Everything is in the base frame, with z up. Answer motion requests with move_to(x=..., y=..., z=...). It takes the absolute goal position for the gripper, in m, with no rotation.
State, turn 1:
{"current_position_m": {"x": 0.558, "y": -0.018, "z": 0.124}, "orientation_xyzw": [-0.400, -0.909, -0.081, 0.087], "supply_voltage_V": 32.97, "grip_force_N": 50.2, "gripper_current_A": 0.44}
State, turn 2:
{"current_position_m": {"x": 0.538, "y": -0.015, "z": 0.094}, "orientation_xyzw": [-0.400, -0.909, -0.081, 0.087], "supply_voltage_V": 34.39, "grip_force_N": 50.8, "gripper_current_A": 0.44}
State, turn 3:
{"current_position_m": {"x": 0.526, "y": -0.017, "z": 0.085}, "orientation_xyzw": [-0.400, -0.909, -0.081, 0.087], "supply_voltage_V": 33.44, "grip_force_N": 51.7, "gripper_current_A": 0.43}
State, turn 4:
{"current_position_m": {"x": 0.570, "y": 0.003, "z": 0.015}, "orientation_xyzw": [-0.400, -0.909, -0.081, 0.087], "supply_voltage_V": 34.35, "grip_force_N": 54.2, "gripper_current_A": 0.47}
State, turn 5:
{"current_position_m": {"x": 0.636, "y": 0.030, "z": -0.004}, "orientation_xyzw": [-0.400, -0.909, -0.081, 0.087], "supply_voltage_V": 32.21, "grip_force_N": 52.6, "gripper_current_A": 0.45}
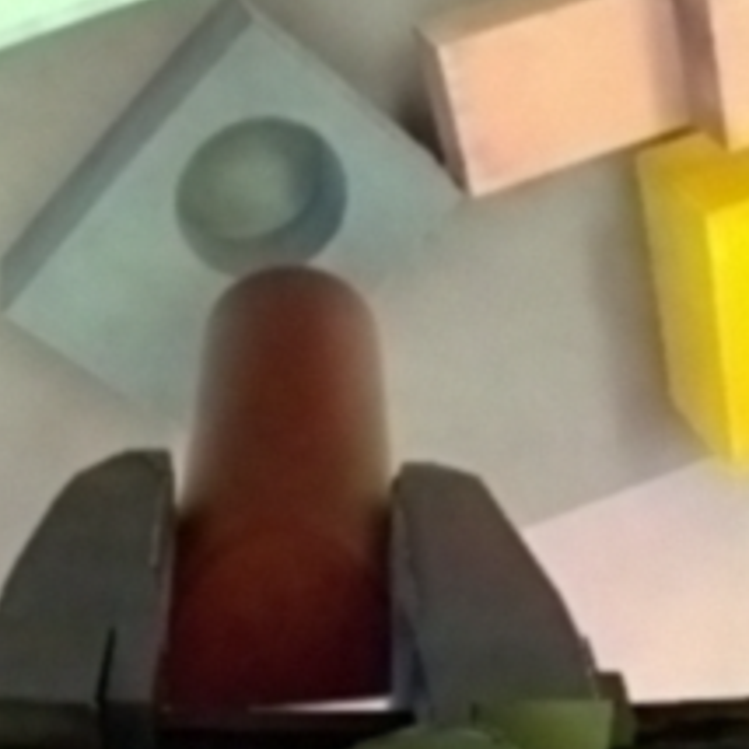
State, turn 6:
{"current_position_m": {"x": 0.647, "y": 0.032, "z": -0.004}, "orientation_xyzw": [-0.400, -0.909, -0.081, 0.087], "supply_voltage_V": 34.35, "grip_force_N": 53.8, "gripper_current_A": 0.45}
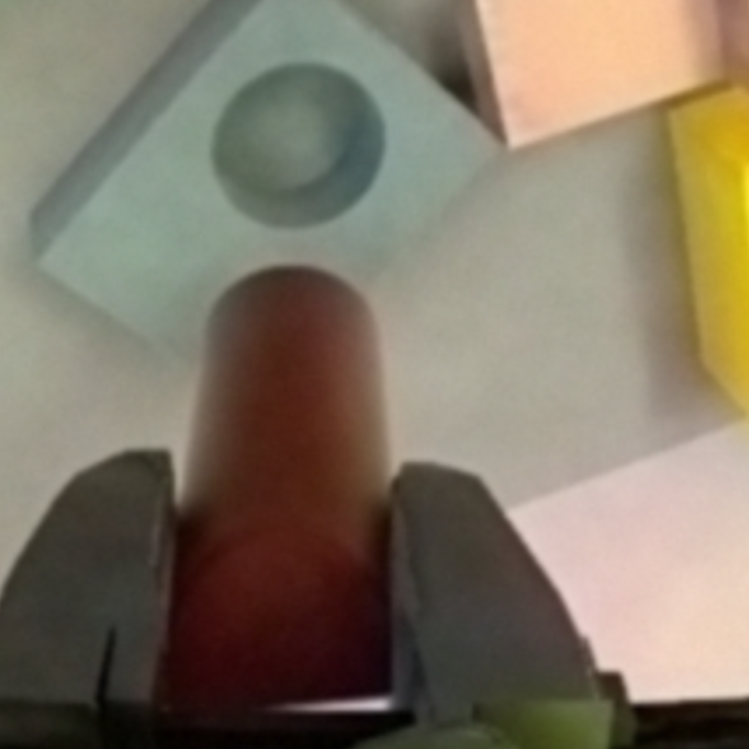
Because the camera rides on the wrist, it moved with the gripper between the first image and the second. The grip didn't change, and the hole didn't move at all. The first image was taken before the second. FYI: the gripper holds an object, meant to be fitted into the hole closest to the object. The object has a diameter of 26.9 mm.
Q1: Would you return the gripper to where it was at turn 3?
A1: move_to(x=0.526, y=-0.017, z=0.085)
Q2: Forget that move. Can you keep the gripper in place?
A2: move_to(x=0.647, y=0.032, z=-0.004)
